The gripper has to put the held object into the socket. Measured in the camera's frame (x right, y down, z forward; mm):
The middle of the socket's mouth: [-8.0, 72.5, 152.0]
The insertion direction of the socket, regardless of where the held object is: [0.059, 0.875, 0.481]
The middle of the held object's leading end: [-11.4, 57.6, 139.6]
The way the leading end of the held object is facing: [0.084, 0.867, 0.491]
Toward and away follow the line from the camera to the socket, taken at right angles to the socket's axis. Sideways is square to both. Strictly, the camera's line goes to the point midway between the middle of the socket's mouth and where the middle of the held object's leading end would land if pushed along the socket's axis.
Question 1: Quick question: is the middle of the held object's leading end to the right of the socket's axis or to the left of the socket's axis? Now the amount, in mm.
Left, 2.8 mm

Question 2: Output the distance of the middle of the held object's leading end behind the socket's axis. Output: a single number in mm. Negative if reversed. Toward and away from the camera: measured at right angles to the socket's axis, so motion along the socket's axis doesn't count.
-3.2

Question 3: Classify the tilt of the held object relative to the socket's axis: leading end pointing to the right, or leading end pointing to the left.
Right
